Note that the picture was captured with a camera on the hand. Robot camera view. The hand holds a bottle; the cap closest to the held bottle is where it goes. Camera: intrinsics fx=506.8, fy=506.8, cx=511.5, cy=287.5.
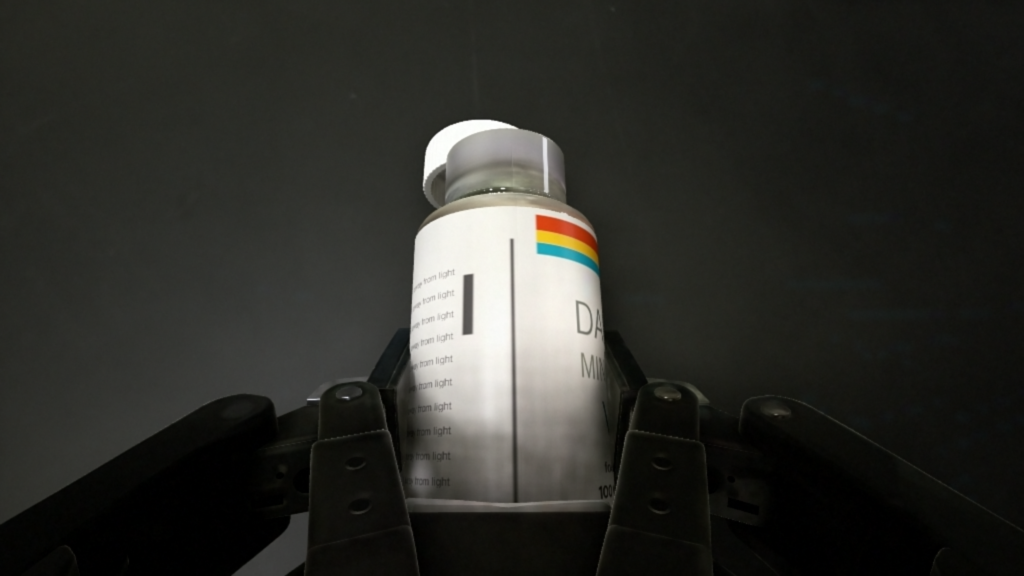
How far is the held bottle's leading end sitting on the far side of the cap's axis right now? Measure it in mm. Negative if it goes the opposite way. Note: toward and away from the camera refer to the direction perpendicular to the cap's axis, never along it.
-21.3
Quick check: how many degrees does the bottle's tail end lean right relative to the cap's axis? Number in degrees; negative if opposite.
0
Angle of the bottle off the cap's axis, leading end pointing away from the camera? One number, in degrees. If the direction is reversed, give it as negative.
-5
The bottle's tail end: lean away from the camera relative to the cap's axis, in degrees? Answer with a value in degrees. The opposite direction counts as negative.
5
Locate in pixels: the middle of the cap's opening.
(482, 192)
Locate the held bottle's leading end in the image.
(505, 164)
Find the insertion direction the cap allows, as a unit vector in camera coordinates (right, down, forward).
[-0.01, -0.92, 0.40]
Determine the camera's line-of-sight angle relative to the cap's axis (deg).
56
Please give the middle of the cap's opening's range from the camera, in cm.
17.5 cm
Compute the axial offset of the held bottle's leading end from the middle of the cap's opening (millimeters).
4.2
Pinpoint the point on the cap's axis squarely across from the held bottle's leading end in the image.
(482, 203)
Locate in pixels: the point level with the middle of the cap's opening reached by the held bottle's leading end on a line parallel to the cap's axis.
(505, 152)
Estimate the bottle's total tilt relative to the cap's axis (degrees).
5
